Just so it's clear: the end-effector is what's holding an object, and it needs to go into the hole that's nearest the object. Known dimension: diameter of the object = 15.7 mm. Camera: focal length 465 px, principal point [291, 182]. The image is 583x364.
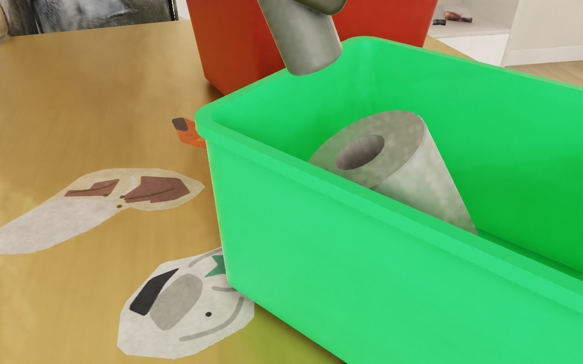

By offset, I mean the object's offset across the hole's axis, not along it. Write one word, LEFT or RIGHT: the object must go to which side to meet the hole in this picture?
LEFT
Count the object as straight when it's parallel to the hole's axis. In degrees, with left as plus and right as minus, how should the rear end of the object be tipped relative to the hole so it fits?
+8°
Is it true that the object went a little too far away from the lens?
No
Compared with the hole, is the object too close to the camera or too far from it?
Too close
